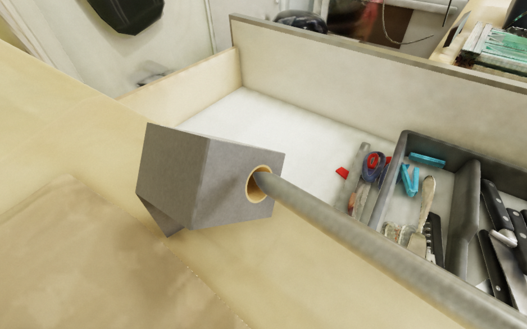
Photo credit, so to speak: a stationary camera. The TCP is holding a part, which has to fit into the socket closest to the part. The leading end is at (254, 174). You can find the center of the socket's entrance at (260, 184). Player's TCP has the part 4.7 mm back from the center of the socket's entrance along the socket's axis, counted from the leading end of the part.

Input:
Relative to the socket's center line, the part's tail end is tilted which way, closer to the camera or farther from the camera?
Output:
Closer

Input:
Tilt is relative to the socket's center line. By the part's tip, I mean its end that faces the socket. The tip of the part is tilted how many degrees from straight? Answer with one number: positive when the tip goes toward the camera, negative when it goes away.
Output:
-5°

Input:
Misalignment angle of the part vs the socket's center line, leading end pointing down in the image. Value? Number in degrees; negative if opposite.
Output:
-9

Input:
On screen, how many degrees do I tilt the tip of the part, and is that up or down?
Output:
9°, down

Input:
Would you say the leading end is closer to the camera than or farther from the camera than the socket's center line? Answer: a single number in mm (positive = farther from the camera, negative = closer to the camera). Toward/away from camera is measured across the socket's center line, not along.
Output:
-9.5

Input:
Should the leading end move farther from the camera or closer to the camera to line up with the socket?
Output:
Farther

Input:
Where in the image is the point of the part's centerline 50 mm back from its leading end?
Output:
(435, 283)

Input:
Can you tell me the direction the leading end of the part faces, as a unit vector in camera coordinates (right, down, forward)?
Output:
[-0.68, -0.35, 0.65]

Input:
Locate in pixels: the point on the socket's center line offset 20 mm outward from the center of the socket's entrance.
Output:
(308, 202)

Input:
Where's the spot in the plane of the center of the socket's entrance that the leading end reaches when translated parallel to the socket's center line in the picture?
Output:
(243, 170)
